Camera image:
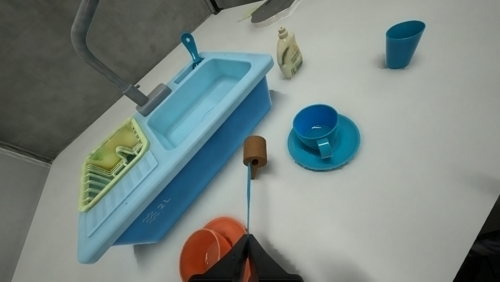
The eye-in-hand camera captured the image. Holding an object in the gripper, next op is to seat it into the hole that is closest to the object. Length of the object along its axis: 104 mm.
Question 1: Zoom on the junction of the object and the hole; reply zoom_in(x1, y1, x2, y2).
zoom_in(200, 120, 300, 220)
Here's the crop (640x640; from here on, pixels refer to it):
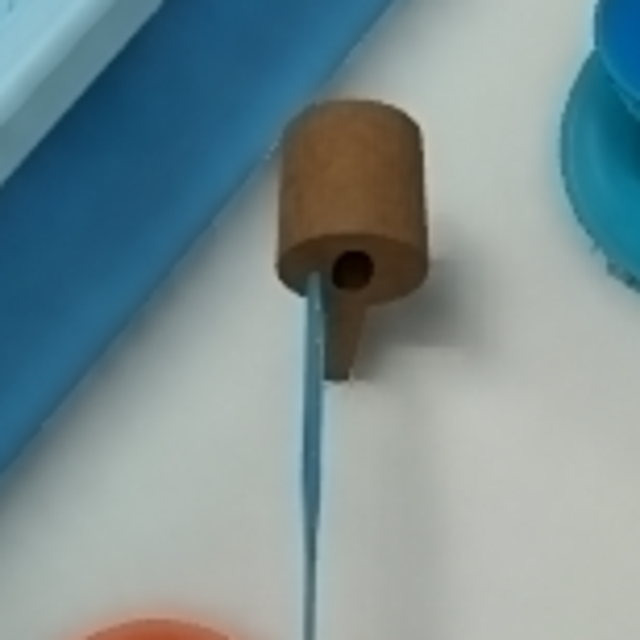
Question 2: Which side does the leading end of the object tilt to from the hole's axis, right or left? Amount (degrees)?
0°
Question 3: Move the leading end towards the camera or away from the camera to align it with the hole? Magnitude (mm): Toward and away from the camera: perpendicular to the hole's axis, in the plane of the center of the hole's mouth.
1 mm away
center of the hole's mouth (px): x=352, y=271
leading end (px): x=315, y=274
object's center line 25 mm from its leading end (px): x=313, y=388
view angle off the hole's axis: 61°
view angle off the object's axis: 61°
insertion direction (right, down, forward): [0.01, -0.81, 0.59]
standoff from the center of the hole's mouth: 2 mm
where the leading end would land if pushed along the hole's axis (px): x=315, y=267
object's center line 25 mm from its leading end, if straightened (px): x=313, y=388
